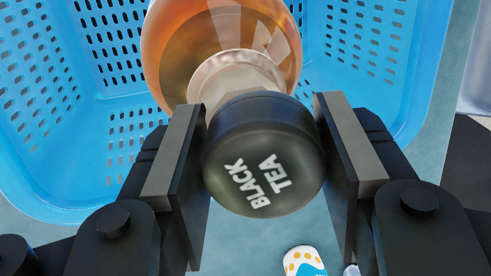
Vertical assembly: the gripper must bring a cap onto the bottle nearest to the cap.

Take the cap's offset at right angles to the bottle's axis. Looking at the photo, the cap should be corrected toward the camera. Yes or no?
Yes

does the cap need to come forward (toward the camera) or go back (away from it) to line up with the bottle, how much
forward, 3.0 mm

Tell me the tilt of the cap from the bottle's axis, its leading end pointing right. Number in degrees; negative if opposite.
11

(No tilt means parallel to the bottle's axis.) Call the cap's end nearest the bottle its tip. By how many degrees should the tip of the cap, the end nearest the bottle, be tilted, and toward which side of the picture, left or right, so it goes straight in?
11° to the left
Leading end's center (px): [262, 139]
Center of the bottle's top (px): [248, 126]
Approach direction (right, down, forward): [-0.18, -0.54, 0.82]
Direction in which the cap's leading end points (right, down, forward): [0.02, -0.56, 0.83]
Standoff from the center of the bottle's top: 0.38 cm
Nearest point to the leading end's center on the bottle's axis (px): [250, 133]
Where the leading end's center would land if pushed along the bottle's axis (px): [259, 132]
